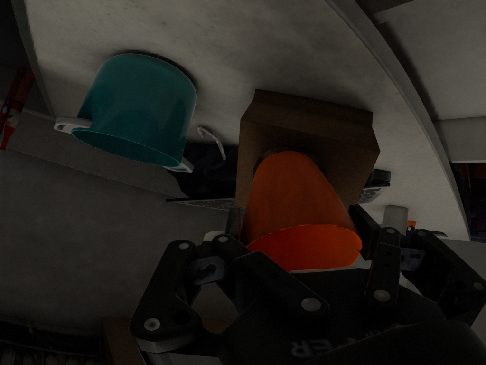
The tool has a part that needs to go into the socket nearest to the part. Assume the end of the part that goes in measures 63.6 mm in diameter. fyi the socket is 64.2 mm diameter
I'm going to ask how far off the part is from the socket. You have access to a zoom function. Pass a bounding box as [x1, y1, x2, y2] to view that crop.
[210, 110, 400, 300]
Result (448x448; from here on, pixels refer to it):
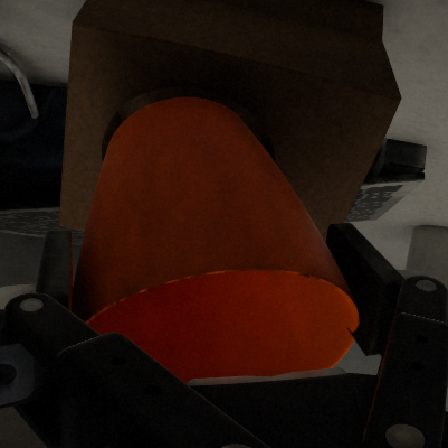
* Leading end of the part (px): [179, 154]
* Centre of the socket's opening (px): [187, 163]
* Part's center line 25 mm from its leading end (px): [189, 207]
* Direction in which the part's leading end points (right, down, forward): [0.00, -0.68, 0.73]
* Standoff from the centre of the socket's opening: 7.0 mm
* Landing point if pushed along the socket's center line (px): [181, 142]
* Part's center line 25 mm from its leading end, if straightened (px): [168, 203]

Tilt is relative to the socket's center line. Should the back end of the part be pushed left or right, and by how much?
Left, 16°

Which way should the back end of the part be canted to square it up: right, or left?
It should be canted left.

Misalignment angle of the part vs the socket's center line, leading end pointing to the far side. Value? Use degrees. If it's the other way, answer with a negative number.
-2

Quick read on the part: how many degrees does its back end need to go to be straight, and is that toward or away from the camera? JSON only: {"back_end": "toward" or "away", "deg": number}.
{"back_end": "toward", "deg": 2}

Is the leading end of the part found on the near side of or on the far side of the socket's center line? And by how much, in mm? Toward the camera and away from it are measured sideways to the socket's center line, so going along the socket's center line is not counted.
8.6 mm to the near side

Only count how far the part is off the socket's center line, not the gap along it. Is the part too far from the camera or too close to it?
Too close to the camera, by 8.6 mm.
